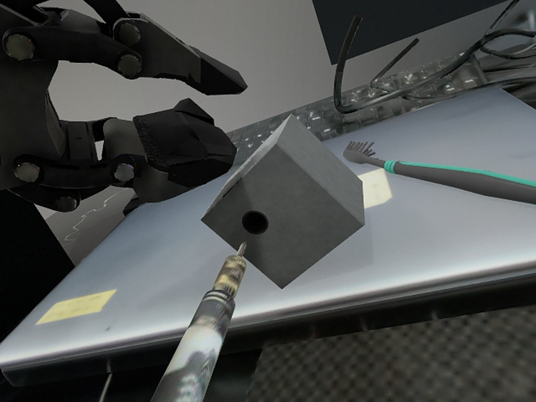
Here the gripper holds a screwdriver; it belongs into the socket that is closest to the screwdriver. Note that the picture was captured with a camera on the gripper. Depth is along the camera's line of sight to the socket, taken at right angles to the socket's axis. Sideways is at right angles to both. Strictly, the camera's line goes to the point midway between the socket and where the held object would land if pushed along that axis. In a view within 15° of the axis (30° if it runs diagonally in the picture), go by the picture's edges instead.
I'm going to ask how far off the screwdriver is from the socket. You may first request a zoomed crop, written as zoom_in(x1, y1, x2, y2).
zoom_in(200, 190, 300, 290)
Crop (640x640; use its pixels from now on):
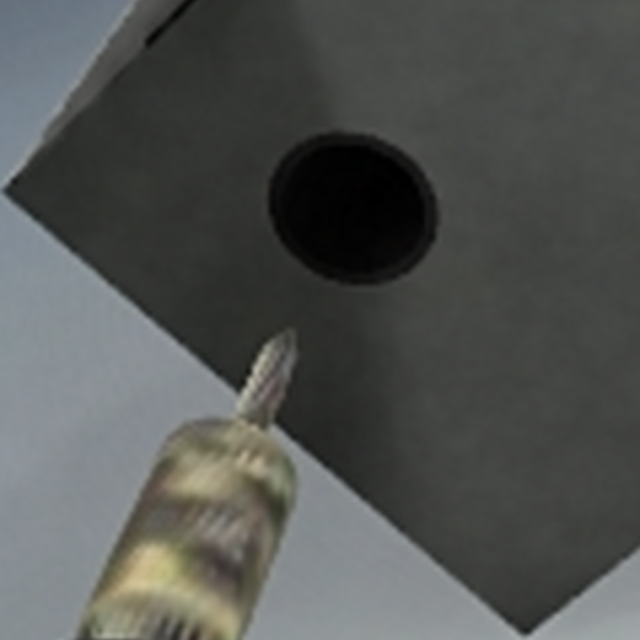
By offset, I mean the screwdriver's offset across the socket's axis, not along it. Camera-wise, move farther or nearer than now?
Nearer
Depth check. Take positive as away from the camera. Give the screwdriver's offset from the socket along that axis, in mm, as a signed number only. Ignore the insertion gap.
+9
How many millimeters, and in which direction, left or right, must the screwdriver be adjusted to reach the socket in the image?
1 mm, right
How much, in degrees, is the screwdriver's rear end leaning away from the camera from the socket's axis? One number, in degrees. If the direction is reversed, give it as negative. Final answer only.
1
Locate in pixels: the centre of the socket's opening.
(352, 209)
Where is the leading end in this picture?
(291, 328)
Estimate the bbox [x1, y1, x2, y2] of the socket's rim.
[280, 143, 425, 273]
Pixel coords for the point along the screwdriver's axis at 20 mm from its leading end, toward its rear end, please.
(223, 486)
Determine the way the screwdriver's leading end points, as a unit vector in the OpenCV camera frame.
[0.18, -0.46, 0.87]
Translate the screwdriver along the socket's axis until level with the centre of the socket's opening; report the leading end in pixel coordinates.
(303, 301)
